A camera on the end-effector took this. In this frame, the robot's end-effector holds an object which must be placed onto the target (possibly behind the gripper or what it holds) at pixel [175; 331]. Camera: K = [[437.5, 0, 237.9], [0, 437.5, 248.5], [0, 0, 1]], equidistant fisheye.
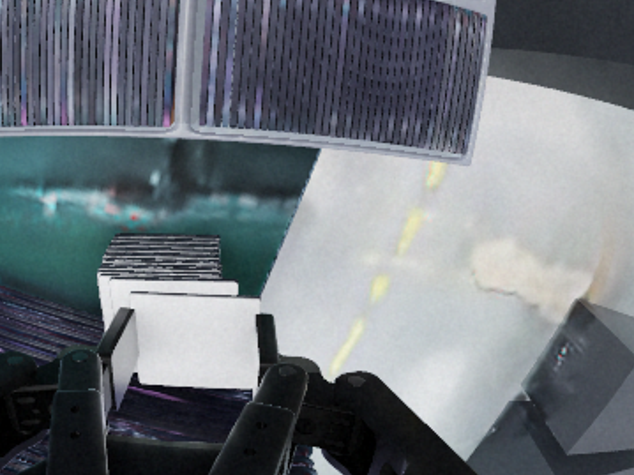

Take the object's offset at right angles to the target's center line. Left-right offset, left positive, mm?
-8.3 mm
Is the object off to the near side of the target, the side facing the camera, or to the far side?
far
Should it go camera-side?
Yes.
